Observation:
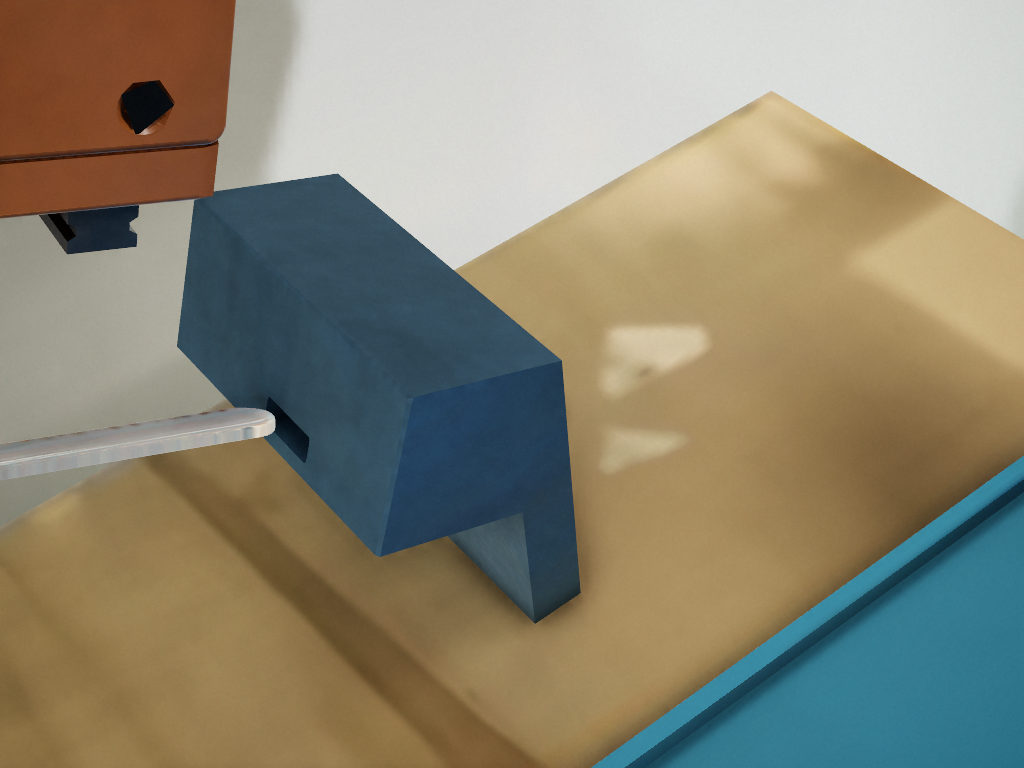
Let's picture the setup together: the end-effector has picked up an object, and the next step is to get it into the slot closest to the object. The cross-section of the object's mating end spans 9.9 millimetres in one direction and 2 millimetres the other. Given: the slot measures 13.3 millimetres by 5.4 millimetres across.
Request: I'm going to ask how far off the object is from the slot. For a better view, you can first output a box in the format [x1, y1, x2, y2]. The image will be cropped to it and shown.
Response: [90, 260, 370, 540]
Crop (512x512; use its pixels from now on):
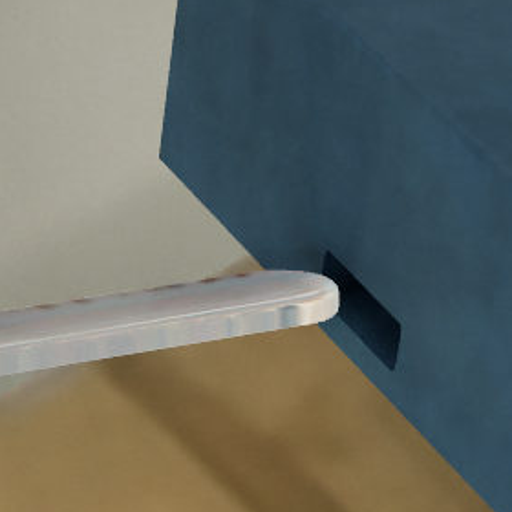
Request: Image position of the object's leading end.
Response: [335, 290]
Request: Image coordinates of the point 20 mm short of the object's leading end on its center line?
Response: [129, 323]
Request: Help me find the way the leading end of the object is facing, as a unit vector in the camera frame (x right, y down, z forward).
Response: [0.84, -0.14, 0.52]
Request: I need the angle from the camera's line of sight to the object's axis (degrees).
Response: 66.7
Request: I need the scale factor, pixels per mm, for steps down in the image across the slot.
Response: 10.9
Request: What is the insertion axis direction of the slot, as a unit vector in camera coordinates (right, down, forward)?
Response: [0.77, -0.20, 0.60]
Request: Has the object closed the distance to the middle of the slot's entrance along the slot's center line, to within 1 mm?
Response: yes
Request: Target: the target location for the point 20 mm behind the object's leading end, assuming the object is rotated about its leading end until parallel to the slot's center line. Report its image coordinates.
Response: [142, 337]
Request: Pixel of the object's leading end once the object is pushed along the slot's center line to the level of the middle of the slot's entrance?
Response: [338, 289]
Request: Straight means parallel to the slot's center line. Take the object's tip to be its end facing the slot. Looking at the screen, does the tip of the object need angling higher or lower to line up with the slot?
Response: Higher
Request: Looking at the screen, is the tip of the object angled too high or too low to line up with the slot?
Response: Too low
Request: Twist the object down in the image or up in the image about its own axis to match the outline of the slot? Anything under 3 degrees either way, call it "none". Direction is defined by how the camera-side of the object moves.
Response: down
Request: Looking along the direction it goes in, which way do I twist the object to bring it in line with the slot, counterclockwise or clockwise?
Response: Twist it 14.2° clockwise.
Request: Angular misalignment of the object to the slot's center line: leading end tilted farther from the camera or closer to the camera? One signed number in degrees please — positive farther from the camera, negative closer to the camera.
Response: -6.0
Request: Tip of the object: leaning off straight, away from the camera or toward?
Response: Toward
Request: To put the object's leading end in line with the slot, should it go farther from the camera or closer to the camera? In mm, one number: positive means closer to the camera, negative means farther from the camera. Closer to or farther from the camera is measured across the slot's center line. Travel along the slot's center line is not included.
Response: +2.9
